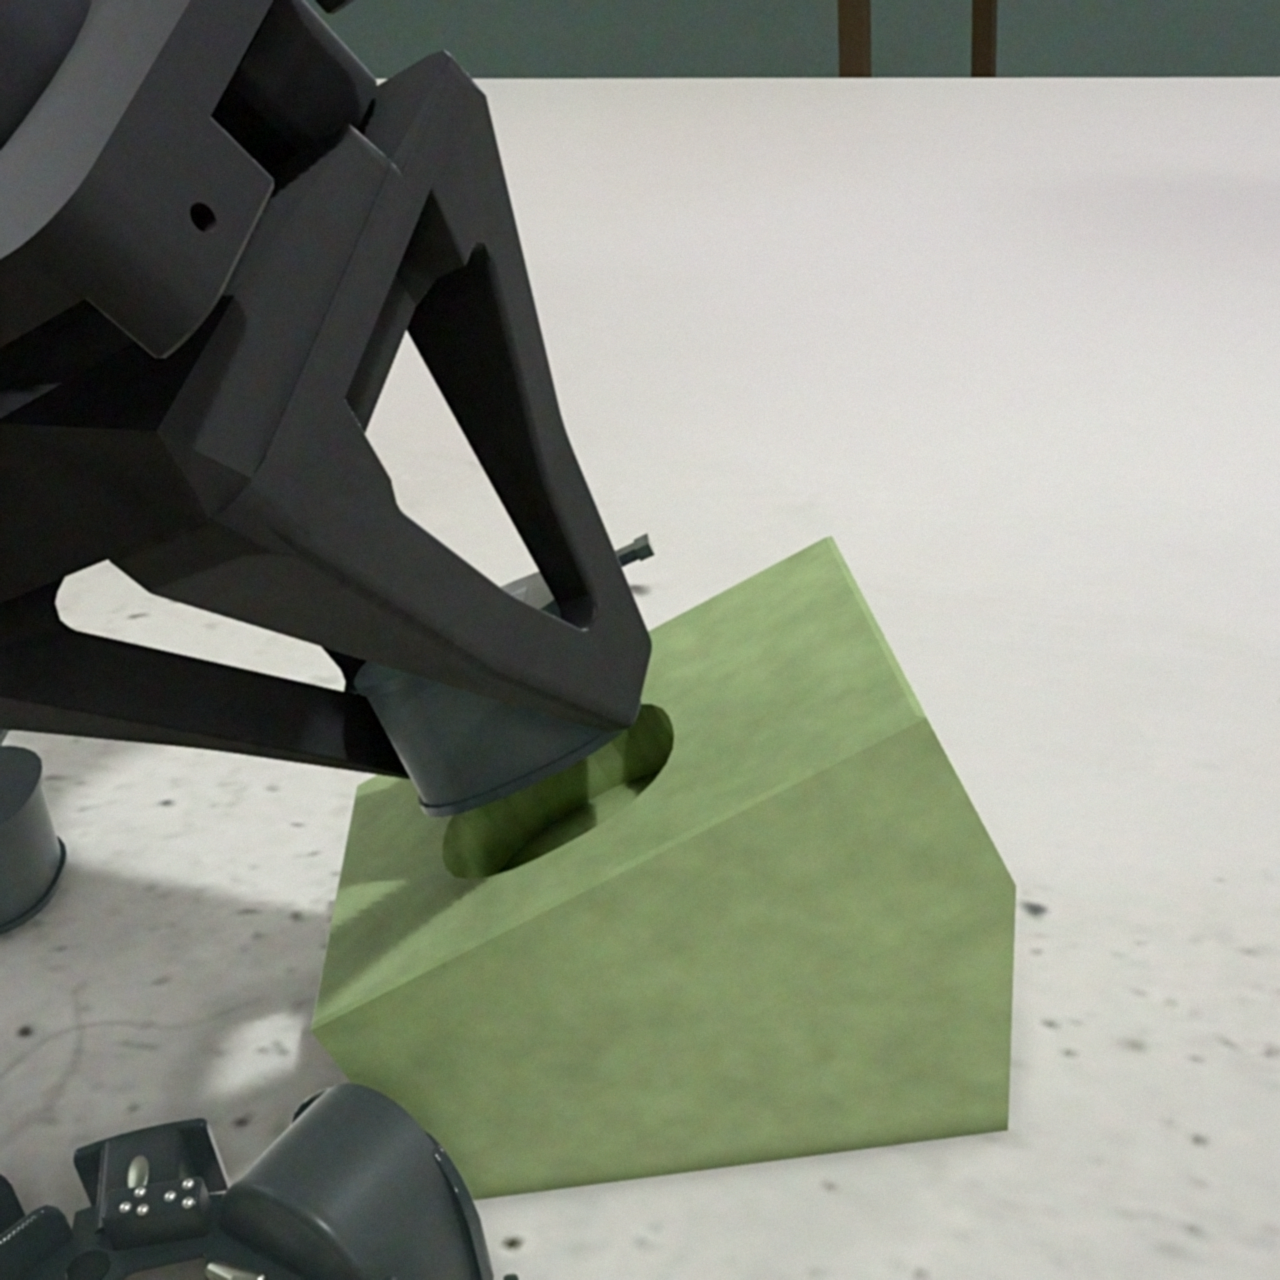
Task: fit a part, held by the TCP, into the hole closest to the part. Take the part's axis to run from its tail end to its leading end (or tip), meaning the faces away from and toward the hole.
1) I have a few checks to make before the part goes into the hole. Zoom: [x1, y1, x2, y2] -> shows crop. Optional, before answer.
[250, 490, 700, 940]
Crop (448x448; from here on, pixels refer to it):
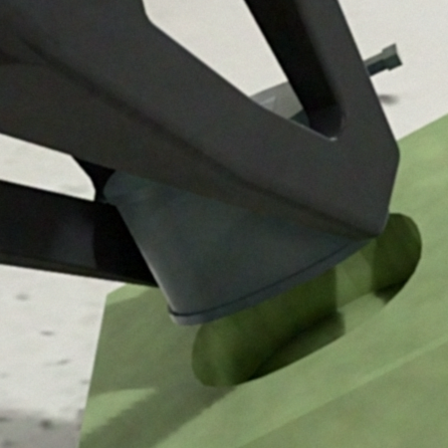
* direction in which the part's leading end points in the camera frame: [0.43, 0.87, 0.25]
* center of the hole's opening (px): [305, 296]

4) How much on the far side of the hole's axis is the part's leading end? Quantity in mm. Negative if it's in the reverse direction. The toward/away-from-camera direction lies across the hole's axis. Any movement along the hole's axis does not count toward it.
0

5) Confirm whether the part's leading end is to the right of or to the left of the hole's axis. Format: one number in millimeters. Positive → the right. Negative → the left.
0

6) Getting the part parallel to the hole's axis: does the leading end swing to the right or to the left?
right

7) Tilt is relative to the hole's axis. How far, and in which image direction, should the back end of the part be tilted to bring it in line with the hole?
6° to the left
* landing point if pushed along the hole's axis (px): [305, 297]
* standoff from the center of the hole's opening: 7 mm

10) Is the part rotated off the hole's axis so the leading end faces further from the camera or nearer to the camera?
nearer

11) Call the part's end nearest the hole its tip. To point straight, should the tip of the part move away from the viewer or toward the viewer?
away
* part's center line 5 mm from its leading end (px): [265, 230]
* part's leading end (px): [281, 261]
